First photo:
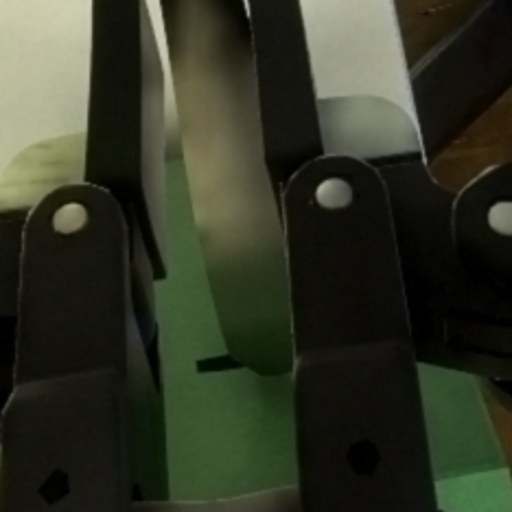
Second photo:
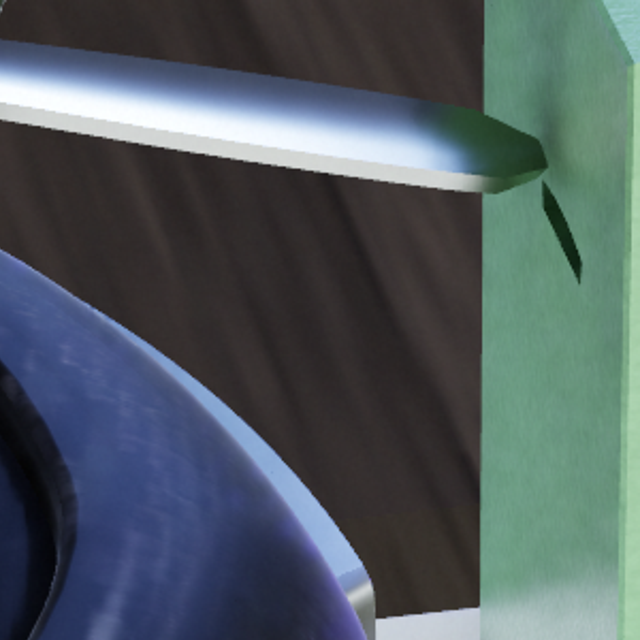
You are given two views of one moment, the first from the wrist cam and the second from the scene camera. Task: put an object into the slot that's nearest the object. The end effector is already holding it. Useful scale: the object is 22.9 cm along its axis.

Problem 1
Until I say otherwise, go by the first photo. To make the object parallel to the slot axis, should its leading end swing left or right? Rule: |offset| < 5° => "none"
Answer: none
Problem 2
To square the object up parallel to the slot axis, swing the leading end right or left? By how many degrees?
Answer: 0°
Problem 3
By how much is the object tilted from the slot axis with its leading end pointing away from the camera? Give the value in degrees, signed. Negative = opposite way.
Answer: 15
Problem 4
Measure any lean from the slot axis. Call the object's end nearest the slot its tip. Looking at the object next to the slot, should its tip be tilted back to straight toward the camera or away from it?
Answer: Its tip should be tilted back toward the camera.
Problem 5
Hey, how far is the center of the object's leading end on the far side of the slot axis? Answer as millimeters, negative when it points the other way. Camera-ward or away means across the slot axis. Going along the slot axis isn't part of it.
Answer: -5.9
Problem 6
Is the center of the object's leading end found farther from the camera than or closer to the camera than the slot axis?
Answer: Closer
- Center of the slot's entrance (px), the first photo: (243, 359)
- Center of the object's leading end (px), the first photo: (277, 369)
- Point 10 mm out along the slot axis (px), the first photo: (232, 310)
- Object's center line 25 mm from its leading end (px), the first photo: (256, 268)
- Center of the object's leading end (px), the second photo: (540, 157)
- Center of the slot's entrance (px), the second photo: (561, 229)
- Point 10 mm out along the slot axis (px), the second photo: (470, 238)
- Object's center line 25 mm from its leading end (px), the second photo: (317, 124)
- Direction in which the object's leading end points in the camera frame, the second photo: [0.96, 0.13, 0.26]
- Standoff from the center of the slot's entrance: 1.0 mm
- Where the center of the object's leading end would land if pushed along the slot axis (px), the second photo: (549, 156)
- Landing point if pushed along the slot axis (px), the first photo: (278, 374)
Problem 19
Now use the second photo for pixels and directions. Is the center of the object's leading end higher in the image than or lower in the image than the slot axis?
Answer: Higher
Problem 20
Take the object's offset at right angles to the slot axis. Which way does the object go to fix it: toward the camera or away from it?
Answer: Toward the camera, 2.6 mm.
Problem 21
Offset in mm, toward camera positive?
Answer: -2.6 mm
